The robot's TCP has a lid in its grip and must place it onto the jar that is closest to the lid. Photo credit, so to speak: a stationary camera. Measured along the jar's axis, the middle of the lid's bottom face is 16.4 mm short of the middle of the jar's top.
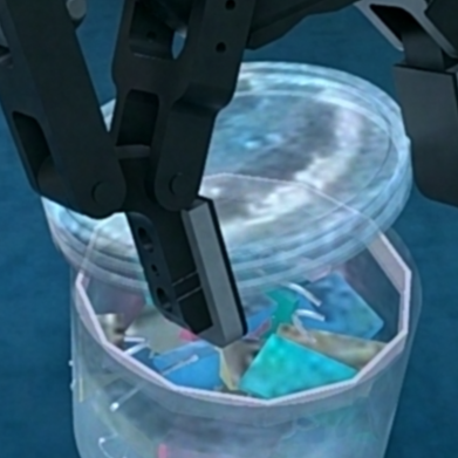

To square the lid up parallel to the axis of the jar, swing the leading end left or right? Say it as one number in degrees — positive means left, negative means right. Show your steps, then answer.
Leading end at x=226, y=188
10 mm back along its center line: x=221, y=157
If it were straight, that would be at x=229, y=159
The difference has a component of 7.9 px left
At about 3.65 px/mm, that's 7.9 / 3.65 = 2.2 mm
Its back end leans asin(2.2 / 10) = 13° that way, so its leading end points right
So: 13
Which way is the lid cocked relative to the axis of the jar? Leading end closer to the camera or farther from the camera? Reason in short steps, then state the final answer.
Leading end at x=226, y=188
10 mm back along its center line: x=221, y=157
If it were straight, that would be at x=229, y=159
The difference has a component of 2.0 px farther from the camera
At about 2.23 px/mm, that's 2.0 / 2.23 = 0.9 mm
Its back end leans asin(0.9 / 10) = 5° that way, so its leading end points closer to the camera
So: closer
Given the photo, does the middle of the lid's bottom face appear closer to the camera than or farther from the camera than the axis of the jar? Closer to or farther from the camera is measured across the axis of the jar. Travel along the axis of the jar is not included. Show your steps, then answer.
Leading end at x=226, y=188, jar at x=244, y=277
Gap along the axis ≈ 16.4 mm
Pushed straight on, it lands at x=222, y=232
Its miss has a component of 42.6 px farther from the camera
Scale that way ≈ 2.34 px/mm
Offset = 42.6 / 2.34 = 18.2 mm
So: farther
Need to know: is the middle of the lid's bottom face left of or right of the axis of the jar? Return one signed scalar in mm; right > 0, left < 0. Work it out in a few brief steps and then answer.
Leading end at x=226, y=188, jar at x=244, y=277
Gap along the axis ≈ 16.4 mm
Pushed straight on, it lands at x=222, y=232
Its miss has a component of 25.9 px left
Scale that way ≈ 3.54 px/mm
Offset = 25.9 / 3.54 = 7.3 mm
So: -7.3
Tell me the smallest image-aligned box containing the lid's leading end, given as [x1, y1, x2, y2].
[50, 96, 411, 301]
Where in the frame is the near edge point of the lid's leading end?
x=209, y=300
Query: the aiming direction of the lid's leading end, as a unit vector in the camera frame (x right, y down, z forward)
[0.20, 0.78, 0.60]
